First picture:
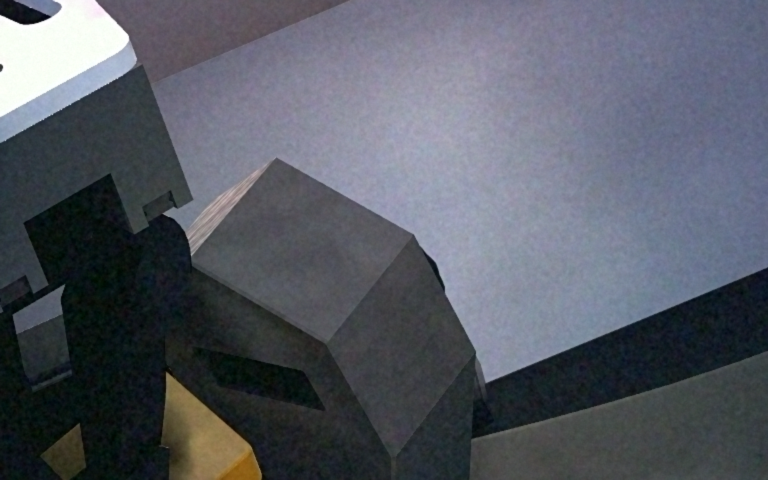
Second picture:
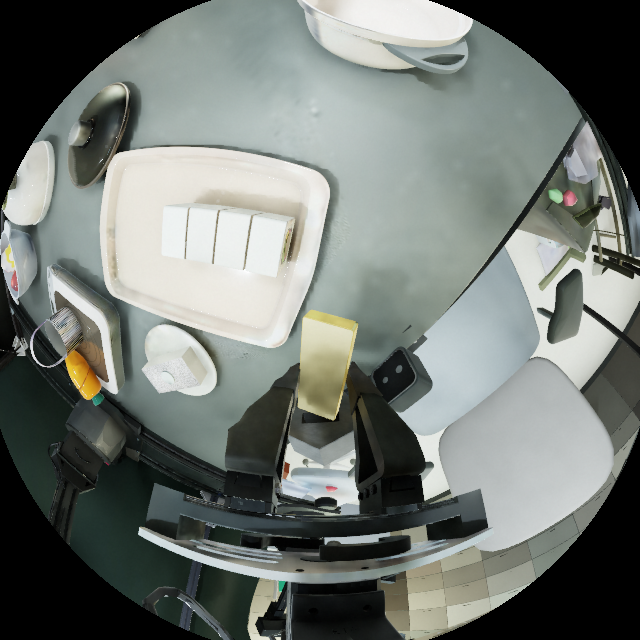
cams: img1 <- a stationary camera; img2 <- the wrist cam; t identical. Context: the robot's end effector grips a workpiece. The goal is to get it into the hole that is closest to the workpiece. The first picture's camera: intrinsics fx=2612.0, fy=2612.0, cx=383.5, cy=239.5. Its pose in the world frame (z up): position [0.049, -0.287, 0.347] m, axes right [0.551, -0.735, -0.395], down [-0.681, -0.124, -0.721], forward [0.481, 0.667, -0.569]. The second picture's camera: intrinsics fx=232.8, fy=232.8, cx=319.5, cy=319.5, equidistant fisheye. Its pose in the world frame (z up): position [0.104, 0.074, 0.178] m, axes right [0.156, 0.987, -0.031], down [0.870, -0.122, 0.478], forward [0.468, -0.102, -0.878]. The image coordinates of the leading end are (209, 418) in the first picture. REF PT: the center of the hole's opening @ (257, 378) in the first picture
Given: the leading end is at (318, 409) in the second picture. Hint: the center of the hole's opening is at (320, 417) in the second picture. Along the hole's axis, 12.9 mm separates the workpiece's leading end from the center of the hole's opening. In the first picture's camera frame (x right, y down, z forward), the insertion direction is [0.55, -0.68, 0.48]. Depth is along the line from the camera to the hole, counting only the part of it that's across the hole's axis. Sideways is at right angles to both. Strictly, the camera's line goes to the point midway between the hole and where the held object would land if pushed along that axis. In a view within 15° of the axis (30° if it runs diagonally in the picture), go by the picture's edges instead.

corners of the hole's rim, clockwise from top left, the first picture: (189, 345), (303, 371), (327, 412), (214, 385)
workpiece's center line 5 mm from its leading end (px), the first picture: (189, 435)
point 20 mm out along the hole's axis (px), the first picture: (194, 456)
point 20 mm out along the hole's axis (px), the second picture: (316, 400)
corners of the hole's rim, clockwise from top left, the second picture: (302, 413), (339, 410), (339, 421), (301, 423)
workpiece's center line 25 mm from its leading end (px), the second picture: (321, 387)
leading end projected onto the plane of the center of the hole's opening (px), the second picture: (320, 419)
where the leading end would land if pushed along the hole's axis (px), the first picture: (250, 368)
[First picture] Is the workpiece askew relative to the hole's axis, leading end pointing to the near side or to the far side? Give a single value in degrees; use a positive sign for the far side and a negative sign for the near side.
-10
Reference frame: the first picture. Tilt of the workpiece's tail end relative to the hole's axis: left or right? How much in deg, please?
10° left
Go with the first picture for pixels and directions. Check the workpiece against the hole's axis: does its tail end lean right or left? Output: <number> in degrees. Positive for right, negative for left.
-10
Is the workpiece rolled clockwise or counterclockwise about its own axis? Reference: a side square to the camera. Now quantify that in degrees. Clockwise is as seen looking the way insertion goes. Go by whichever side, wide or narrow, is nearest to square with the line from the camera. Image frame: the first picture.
34° counterclockwise
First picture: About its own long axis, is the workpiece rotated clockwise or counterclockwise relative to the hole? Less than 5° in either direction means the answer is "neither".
clockwise
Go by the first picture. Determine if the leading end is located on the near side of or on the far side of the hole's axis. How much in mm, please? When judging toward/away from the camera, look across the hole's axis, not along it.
1.4 mm to the near side
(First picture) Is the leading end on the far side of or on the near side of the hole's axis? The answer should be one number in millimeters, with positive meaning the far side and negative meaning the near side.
-1.4
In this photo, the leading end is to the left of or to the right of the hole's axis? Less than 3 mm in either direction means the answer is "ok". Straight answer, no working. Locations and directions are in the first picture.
ok
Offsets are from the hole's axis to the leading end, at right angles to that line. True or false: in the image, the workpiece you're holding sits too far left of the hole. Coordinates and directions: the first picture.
True
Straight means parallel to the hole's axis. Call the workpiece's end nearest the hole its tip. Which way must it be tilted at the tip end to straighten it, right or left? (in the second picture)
right
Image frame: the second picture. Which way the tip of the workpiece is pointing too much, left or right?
It points too much to the left.
